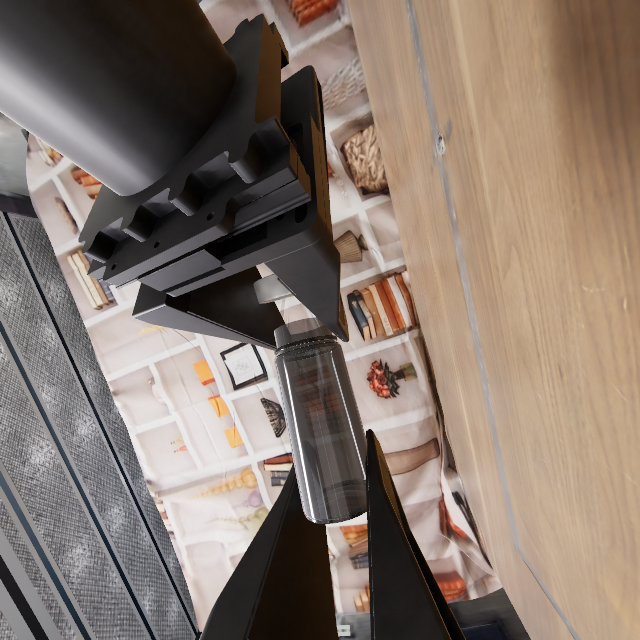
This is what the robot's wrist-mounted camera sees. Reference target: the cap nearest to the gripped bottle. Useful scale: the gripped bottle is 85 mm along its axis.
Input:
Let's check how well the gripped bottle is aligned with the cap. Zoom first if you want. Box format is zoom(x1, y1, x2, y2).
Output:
zoom(160, 210, 490, 540)
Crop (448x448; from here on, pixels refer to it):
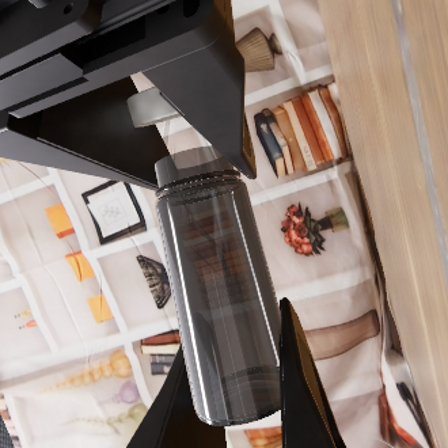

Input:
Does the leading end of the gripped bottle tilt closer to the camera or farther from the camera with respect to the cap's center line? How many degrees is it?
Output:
Farther, 18 deg

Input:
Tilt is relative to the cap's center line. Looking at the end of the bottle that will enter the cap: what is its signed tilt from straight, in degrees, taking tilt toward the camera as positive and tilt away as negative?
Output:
-18°

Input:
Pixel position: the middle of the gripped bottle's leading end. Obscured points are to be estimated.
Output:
[192, 158]

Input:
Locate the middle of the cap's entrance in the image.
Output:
[179, 115]

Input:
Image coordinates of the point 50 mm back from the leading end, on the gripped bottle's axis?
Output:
[222, 288]

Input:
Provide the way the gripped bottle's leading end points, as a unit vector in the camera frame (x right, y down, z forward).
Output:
[-0.24, -0.94, 0.24]

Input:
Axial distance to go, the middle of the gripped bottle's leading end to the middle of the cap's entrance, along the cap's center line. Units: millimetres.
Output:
17.8 mm

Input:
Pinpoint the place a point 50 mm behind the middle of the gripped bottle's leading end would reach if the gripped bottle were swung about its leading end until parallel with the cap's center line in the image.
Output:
[227, 275]

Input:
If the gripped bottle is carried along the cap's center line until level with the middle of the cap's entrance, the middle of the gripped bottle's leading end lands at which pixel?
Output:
[179, 115]

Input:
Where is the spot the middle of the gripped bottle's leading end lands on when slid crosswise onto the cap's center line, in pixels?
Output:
[192, 158]
